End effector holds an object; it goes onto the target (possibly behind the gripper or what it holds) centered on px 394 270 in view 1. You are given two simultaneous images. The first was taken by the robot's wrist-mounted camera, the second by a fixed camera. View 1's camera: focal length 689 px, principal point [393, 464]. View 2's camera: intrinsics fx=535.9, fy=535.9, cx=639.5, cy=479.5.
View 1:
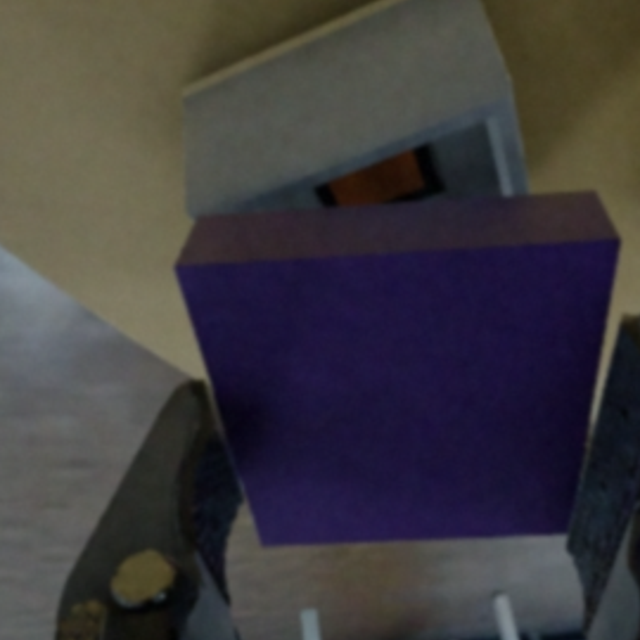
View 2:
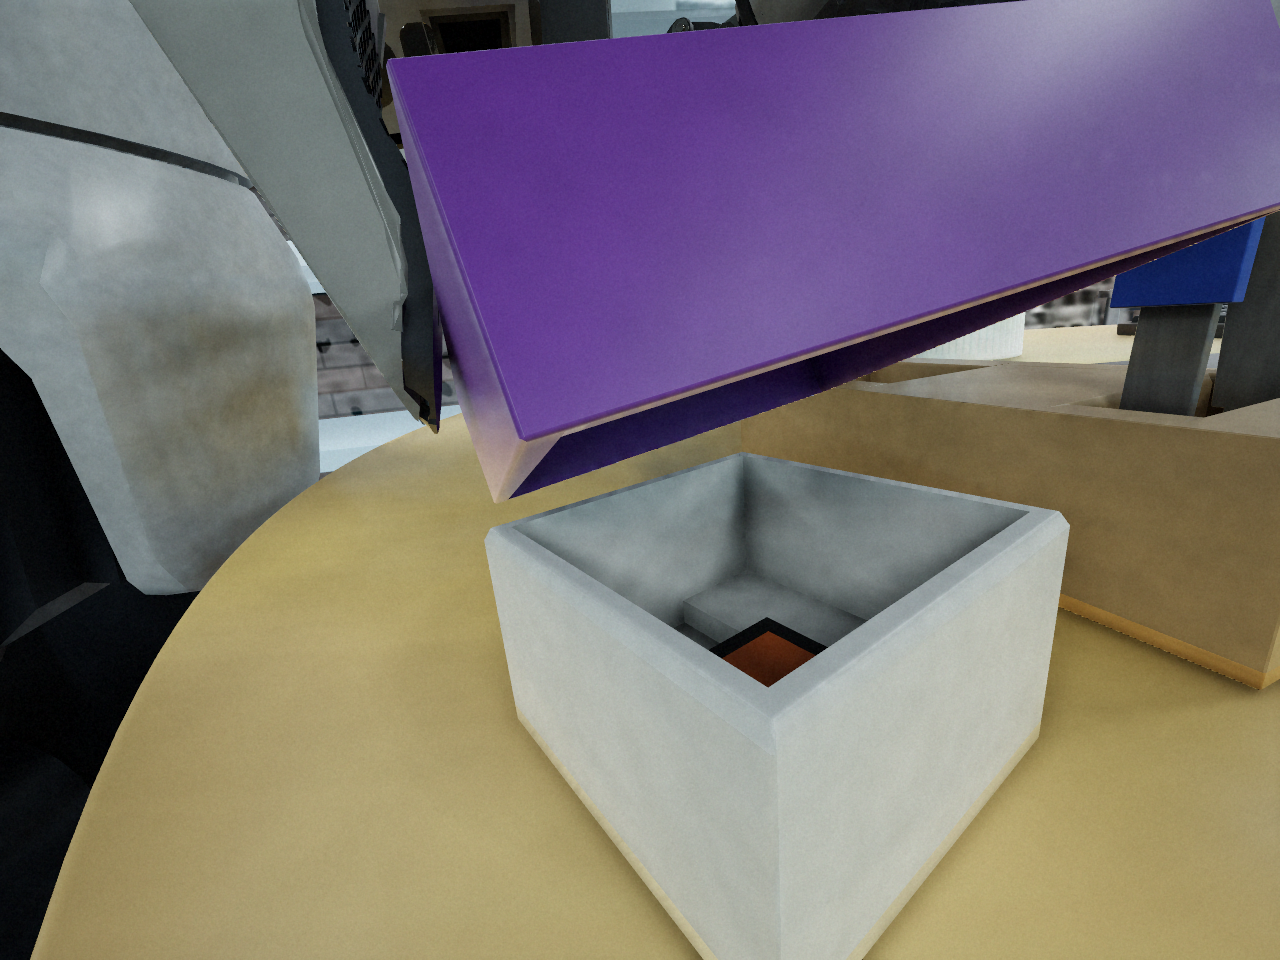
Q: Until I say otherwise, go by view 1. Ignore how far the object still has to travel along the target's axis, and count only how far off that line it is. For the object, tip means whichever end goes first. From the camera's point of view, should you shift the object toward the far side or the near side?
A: The near side
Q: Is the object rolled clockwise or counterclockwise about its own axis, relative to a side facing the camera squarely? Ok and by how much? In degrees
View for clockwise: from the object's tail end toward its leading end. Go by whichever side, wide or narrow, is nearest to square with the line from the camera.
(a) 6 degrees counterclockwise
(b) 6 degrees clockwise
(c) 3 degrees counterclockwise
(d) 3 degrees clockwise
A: c
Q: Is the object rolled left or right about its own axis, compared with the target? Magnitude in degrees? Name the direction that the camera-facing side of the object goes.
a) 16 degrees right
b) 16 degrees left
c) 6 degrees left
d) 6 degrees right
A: a
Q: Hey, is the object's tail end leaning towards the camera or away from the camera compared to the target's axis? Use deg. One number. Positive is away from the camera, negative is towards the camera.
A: -20
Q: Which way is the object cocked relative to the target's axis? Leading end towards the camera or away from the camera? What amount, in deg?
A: 20 degrees away
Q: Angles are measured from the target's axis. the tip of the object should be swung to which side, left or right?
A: left
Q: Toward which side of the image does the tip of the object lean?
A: Right
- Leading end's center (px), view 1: [405, 366]
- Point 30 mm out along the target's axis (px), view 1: [421, 395]
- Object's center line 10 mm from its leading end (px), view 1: [405, 397]
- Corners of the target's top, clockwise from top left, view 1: [186, 220], [512, 89], [552, 308], [320, 384]
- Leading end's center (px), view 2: [770, 401]
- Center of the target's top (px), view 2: [749, 519]
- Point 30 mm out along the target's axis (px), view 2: [741, 298]
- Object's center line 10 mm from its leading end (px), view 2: [742, 321]
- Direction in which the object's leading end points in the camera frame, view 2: [0.33, 0.94, 0.01]
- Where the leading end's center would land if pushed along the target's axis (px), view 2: [773, 539]
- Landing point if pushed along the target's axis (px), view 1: [391, 296]
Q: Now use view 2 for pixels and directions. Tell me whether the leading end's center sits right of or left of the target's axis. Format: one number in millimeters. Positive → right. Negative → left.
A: 3.0
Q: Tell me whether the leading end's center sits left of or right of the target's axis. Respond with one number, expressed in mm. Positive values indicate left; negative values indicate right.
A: -3.0
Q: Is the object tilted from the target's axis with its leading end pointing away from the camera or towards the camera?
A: Towards
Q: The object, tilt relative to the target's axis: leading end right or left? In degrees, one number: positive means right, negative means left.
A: 17
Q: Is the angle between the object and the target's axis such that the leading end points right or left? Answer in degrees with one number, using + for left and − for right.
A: -17
